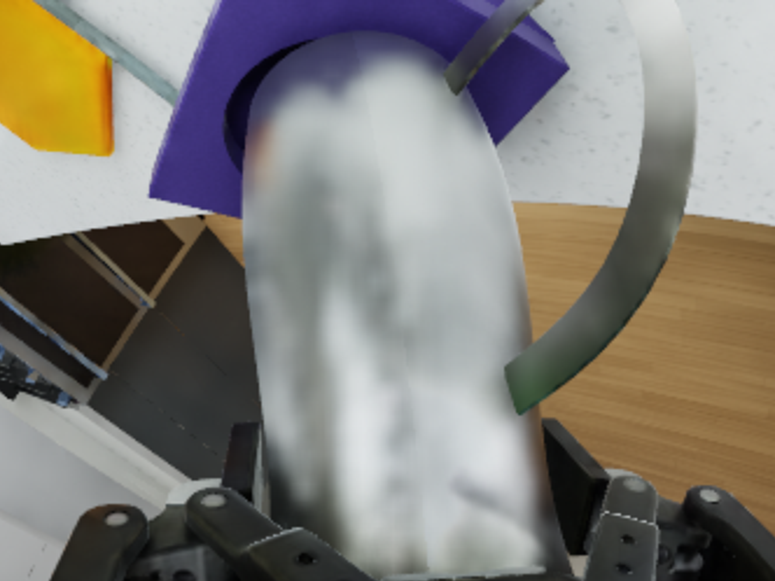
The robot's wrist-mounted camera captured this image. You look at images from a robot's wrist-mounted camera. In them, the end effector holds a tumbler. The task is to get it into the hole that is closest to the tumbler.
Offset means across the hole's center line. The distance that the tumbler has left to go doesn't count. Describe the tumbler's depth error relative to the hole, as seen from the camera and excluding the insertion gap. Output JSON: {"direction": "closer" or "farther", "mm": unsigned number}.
{"direction": "closer", "mm": 6.7}

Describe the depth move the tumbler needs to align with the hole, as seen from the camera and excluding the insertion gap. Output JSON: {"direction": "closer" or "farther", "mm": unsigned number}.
{"direction": "farther", "mm": 6.7}

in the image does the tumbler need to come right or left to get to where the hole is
left

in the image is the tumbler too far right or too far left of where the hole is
too far right
